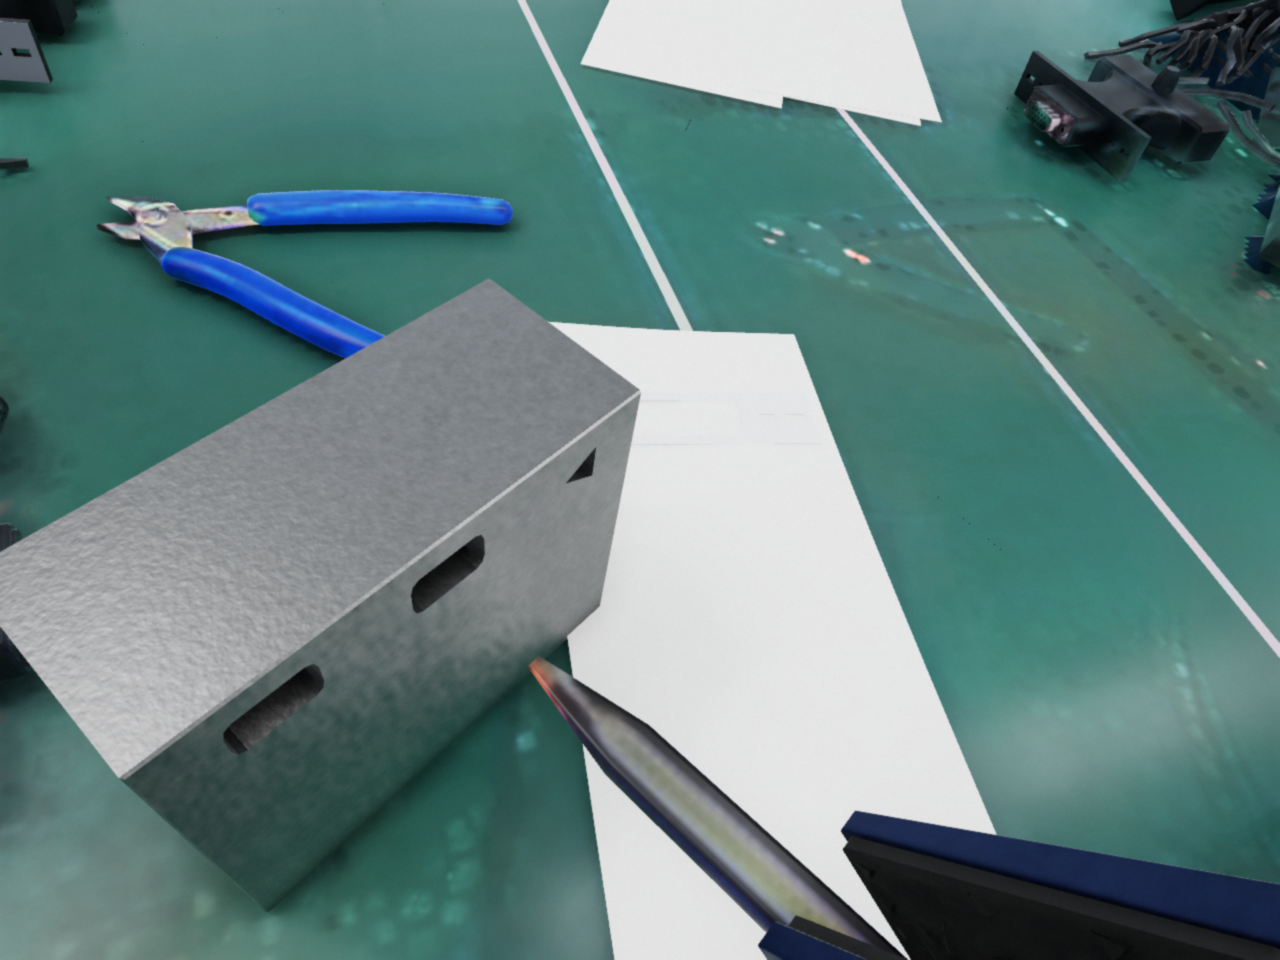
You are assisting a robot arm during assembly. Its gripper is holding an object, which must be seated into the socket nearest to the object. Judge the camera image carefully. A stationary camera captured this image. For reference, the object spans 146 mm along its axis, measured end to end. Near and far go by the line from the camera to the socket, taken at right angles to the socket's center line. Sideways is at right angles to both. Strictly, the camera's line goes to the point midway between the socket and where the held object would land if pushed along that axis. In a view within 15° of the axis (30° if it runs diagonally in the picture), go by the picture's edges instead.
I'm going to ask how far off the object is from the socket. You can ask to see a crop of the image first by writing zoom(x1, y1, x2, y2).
zoom(370, 450, 720, 800)
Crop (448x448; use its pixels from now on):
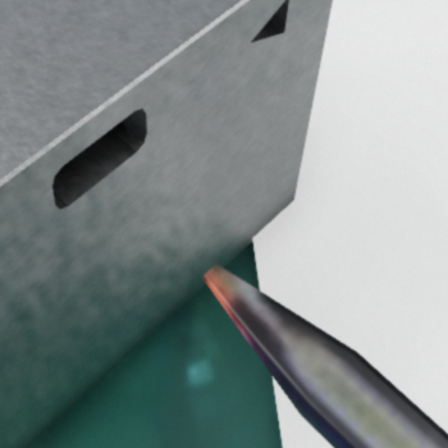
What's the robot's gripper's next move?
It's lined up and straight, so push it straight in.
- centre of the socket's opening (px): [101, 158]
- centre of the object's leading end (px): [209, 270]
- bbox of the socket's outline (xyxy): [50, 102, 147, 215]
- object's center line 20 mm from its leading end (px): [326, 380]
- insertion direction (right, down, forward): [-0.74, -0.58, 0.32]
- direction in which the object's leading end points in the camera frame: [-0.74, -0.59, 0.33]
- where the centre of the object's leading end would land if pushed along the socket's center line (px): [99, 167]
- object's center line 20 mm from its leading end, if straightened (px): [327, 380]
